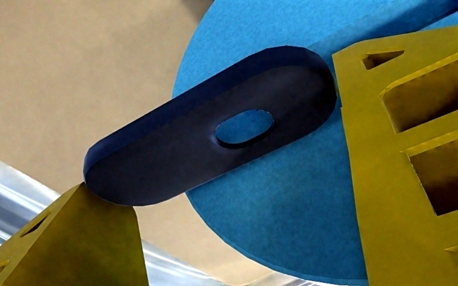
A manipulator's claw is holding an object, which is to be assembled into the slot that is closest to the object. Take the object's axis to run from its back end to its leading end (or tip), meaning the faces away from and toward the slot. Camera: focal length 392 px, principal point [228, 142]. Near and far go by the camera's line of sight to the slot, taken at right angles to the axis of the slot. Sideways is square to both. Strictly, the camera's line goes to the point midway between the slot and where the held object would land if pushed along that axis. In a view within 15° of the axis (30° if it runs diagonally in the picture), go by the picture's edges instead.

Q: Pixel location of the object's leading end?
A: [231, 164]

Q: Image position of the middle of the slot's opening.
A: [342, 47]

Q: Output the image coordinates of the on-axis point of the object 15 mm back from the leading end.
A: [186, 126]

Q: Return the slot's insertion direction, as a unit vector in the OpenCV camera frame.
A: [0.53, 0.39, 0.75]

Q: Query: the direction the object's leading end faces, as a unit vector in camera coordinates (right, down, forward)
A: [0.51, 0.47, 0.72]

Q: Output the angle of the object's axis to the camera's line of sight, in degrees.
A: 42 degrees

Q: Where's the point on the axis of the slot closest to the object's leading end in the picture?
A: [327, 20]

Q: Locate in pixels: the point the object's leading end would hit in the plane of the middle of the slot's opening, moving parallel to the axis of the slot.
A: [254, 179]

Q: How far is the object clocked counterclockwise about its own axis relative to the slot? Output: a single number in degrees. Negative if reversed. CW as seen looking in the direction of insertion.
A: 2

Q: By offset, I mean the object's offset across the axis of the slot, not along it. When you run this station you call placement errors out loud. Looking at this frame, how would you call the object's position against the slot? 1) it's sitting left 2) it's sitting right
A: 1

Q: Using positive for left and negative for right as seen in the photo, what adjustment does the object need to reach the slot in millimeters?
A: -33 mm

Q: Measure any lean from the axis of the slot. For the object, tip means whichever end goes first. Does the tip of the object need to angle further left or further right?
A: Further right

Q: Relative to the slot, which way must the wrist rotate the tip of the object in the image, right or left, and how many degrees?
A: Right, 4 degrees

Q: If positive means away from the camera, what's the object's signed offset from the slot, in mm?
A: -11 mm

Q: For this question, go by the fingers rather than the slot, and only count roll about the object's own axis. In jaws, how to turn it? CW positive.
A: +2°

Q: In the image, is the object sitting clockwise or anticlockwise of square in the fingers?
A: anticlockwise

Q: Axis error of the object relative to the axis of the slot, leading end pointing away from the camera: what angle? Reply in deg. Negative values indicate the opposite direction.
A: -4
